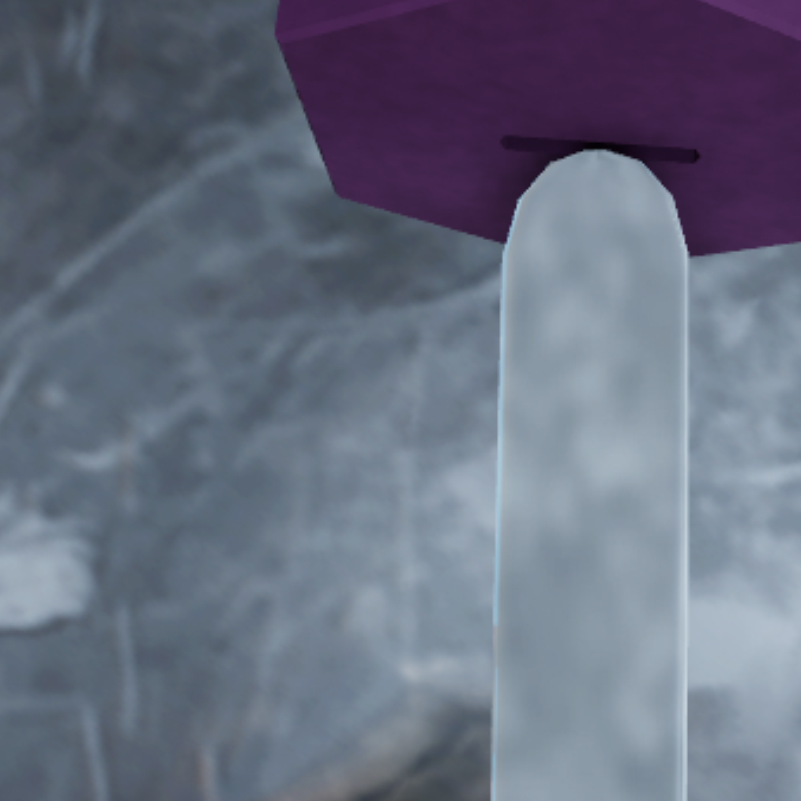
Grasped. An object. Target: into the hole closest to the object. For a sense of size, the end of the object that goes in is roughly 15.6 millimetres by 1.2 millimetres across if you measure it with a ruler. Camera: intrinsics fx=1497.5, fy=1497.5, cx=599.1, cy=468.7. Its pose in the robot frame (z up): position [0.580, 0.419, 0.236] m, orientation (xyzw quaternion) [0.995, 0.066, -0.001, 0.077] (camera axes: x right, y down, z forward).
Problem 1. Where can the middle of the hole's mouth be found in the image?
[599, 149]
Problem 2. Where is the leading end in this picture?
[595, 153]
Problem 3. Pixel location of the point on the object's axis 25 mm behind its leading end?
[592, 442]
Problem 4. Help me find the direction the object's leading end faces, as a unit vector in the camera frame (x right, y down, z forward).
[0.01, -0.98, 0.18]
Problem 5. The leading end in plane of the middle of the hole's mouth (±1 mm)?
yes
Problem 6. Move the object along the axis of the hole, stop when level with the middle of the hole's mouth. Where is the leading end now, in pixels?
[596, 147]
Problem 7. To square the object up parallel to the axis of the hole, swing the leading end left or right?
right
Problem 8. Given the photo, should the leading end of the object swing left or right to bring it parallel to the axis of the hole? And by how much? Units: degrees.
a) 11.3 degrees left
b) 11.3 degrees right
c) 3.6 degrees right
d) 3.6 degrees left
c
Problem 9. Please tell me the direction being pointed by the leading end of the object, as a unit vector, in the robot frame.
[-0.12, 0.94, -0.33]
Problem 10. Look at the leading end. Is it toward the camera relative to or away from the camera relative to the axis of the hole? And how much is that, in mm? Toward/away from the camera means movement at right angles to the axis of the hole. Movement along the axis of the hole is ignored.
0.4 mm toward
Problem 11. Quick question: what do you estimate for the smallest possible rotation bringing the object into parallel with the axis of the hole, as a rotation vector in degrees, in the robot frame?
[-3, -2, -3]
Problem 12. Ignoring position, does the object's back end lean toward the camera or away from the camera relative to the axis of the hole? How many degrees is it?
3.1 degrees away
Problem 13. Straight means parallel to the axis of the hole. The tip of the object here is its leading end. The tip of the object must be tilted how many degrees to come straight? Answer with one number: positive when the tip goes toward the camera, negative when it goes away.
-3.1°
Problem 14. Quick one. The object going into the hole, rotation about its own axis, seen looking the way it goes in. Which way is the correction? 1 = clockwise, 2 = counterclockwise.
1
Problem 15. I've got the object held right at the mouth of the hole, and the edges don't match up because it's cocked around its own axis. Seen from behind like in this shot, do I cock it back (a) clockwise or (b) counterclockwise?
a
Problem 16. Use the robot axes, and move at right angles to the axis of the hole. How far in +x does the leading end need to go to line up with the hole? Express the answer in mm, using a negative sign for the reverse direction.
0.3
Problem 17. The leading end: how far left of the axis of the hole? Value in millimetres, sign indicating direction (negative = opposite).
0.3
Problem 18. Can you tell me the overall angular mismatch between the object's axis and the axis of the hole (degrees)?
4.7
